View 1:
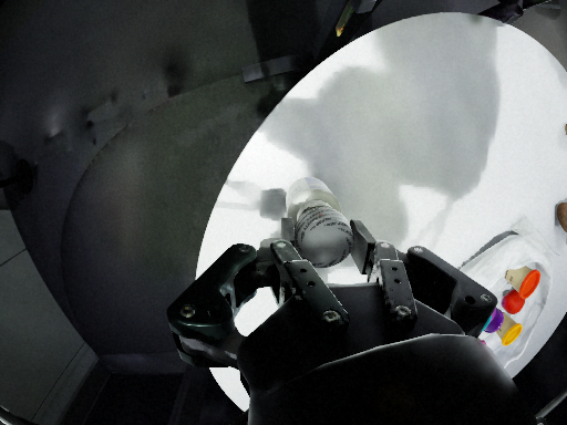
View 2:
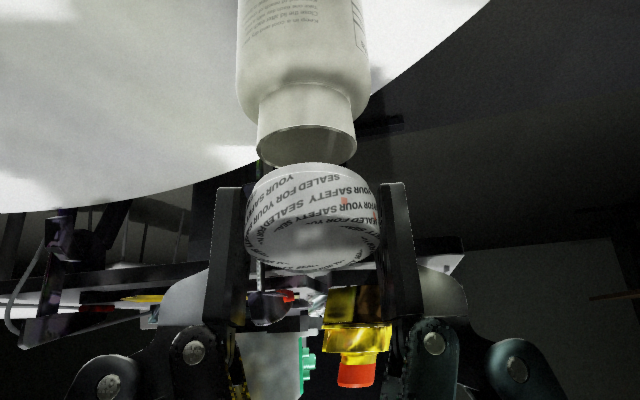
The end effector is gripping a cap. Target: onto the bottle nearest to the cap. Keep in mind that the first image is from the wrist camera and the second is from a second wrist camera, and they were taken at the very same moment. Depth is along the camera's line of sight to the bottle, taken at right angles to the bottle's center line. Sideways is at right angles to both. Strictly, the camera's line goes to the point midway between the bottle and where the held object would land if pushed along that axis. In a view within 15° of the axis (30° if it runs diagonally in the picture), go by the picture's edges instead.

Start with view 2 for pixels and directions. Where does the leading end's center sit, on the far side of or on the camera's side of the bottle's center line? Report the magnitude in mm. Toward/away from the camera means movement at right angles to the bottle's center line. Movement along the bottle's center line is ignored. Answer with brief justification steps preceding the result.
View 2: leading end at (311, 197), bottle at (306, 152)
View 1: leading end at (320, 230), bottle at (318, 225)
Let g be the gap along the axis, d the offset away from view 2's camera, and s the offset to the right in view 2
s ≈ 0.8 mm
In view 2 it looks 14.2 mm out along the axis: 0.89 g + 0.46 d = 14.2
In view 1 it looks 3.7 mm out along the axis: 0.38 g - 0.85 d - 0.37 s = 3.7
Solving: g = 14.9 mm, d = 2.0 mm
So: Far side, 2.0 mm
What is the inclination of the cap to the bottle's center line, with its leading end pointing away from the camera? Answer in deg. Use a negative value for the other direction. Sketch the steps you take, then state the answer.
If it were straight, the cap would be seen about 70° from end-on
It's seen about 58° from end-on
Its tail end leans 70 - 58 = 12° towards the camera, so its leading end points away from the camera
So: 12
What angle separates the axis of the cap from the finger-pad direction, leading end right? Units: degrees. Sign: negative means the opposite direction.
0
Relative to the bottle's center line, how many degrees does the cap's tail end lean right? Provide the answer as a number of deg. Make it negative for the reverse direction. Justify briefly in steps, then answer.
Leading end at (311, 197)
10 mm back along its center line: (312, 225)
If it were straight, that would be at (312, 227)
The difference has a component of 0.3 px left
At about 3.27 px/mm, that's 0.3 / 3.27 = 0.1 mm
Its tail end leans asin(0.1 / 10) = 1° that way, so its leading end points right
So: -1
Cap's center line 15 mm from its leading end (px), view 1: (323, 243)
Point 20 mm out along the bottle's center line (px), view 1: (322, 235)
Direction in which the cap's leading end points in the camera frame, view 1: [-0.01, -0.49, 0.87]
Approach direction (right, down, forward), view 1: [-0.01, -0.30, 0.95]
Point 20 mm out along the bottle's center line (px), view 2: (309, 210)
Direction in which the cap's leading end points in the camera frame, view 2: [-0.04, -0.86, 0.52]
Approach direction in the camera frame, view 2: [-0.05, -0.94, 0.34]
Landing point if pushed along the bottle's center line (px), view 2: (309, 154)
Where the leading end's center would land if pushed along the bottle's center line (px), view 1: (317, 222)
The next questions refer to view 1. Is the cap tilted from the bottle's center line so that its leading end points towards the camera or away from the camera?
Towards
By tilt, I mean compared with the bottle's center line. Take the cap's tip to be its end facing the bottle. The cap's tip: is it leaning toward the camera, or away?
toward
